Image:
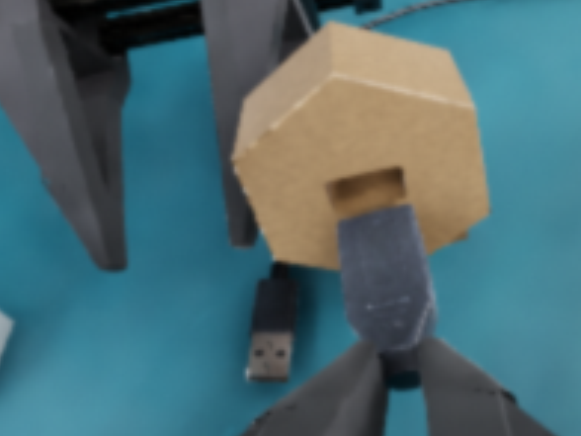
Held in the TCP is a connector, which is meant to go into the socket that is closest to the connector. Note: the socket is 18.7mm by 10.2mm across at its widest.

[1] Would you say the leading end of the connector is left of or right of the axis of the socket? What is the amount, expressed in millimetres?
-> 1.4 mm right
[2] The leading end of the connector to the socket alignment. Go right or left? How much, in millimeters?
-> 1.4 mm left
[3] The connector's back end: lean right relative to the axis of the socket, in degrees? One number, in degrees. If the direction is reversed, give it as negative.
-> 1
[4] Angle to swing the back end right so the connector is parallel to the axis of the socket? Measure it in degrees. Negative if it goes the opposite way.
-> -1
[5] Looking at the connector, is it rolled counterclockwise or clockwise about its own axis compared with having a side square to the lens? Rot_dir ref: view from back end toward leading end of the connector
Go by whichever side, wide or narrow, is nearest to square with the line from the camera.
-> Counterclockwise
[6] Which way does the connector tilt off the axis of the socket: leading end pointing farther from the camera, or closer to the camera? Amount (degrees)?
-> 9 degrees closer
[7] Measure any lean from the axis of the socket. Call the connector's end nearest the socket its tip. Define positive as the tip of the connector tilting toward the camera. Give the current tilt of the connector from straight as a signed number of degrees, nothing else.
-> 9
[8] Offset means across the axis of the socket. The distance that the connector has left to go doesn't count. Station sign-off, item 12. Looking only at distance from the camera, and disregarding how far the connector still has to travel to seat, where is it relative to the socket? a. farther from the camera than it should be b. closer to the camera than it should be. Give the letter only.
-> a
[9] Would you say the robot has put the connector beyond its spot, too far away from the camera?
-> Yes
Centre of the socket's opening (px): (366, 190)
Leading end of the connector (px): (377, 222)
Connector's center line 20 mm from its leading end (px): (391, 305)
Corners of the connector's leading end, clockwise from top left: (334, 218), (411, 200), (418, 225), (344, 243)
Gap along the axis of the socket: 8.3 mm
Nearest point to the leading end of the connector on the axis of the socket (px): (370, 214)
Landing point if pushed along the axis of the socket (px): (373, 197)
